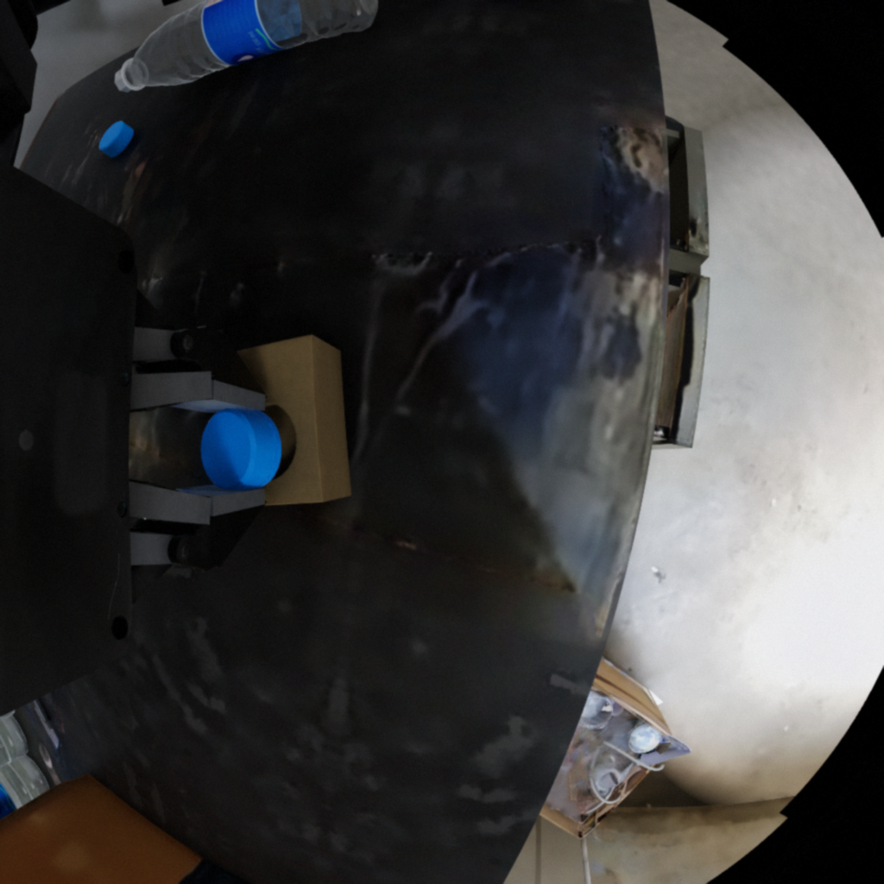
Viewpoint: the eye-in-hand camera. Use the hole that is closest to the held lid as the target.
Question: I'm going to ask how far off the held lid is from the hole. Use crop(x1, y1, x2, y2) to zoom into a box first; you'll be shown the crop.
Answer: crop(190, 380, 340, 530)
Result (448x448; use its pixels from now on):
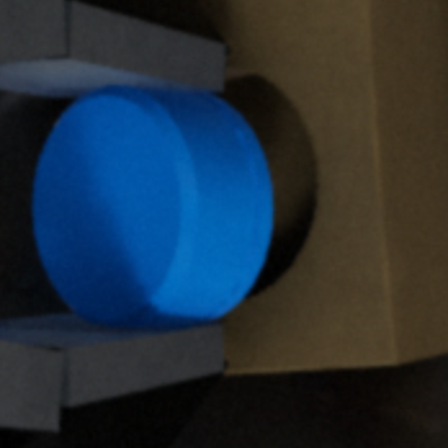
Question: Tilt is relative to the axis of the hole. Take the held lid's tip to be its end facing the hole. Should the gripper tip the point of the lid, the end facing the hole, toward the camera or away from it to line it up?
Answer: Away from it
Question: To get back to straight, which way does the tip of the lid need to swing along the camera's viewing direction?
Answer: Away from the camera
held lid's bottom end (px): [187, 207]
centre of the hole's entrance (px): [216, 185]
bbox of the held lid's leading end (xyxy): [110, 91, 274, 323]
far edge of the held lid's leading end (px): [109, 202]
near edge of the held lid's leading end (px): [275, 211]
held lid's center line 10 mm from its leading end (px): [133, 207]
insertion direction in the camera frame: [0.17, 0.03, 0.99]
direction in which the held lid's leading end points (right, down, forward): [0.31, 0.01, 0.95]
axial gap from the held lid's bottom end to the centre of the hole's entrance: 6.9 mm
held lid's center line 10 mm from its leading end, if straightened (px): [142, 205]
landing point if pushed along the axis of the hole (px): [216, 207]
